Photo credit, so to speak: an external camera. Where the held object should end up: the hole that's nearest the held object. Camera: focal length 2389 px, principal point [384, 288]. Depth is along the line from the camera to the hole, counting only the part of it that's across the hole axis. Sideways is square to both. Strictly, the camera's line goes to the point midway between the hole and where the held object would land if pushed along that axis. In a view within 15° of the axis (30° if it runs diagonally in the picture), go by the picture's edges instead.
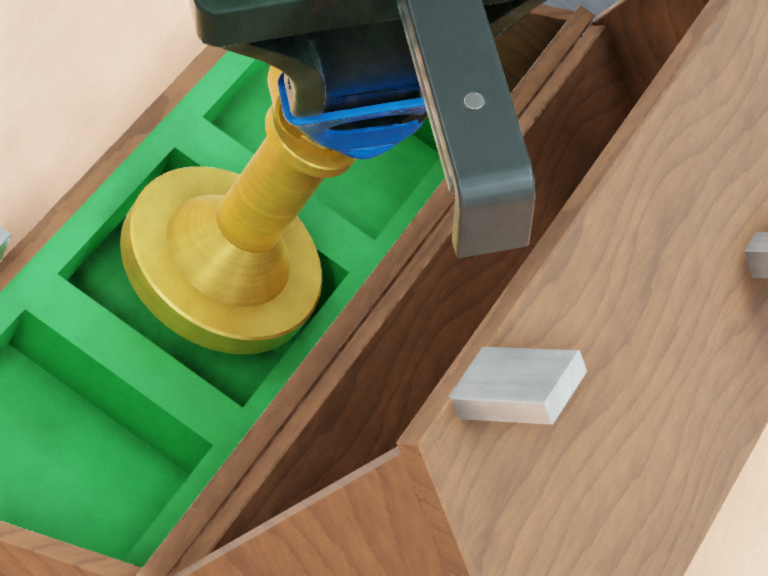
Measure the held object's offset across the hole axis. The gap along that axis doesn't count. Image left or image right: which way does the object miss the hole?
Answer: Image right
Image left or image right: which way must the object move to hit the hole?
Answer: Image left
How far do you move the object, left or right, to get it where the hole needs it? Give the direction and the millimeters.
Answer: 1 mm left
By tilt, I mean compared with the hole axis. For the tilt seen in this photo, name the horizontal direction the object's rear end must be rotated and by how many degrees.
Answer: Left, 4°
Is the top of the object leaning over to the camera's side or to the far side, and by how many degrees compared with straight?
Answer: To the far side, 2 degrees.
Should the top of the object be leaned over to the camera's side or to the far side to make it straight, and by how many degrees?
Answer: To the camera's side, 2 degrees.
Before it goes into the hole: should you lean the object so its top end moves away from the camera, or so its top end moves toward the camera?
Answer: toward
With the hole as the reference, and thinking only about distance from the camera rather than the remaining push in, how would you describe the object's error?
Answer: Further from the camera than the target
